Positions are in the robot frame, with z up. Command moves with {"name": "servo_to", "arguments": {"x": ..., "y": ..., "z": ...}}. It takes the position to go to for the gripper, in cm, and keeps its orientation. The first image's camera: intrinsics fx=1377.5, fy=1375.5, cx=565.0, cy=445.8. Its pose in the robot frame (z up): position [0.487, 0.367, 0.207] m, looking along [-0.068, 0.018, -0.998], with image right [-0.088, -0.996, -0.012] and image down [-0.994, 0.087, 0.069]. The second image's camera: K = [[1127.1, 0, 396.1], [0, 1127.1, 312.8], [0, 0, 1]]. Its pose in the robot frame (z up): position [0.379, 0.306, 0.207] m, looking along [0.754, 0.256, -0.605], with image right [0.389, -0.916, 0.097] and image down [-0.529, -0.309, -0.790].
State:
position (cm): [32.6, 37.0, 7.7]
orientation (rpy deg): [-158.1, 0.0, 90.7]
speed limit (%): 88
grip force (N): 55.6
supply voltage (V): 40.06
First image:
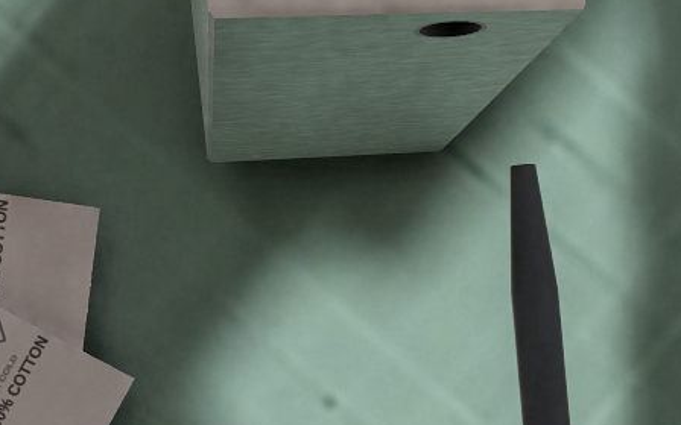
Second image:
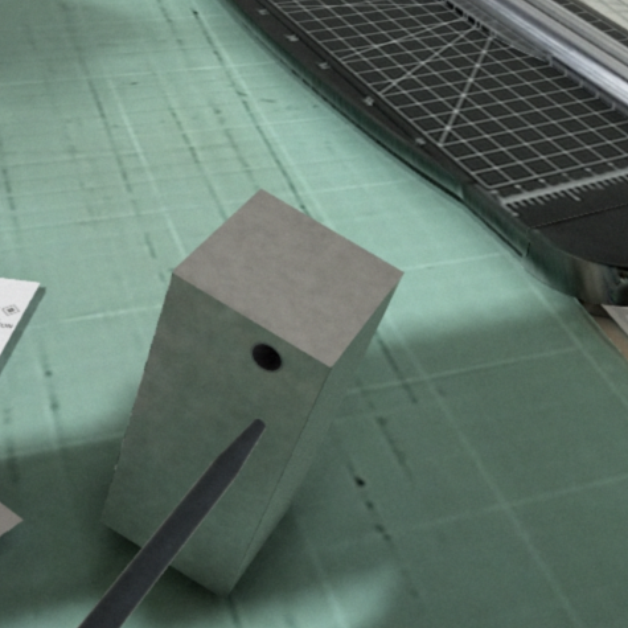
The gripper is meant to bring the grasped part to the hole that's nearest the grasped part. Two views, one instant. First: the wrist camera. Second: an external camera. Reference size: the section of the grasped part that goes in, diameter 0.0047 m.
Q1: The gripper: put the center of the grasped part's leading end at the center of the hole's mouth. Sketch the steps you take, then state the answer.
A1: Now at [32.6, 37.0, 7.7]
Move by [1.3, 0.5, 0.4]
x: 32.6 + 1.3 = 33.9
y: 37.0 + 0.5 = 37.5
z: 7.7 + 0.4 = 8.1
Final answer: {"name": "servo_to", "arguments": {"x": 33.9, "y": 37.5, "z": 8.1}}
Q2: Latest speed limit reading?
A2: 88%
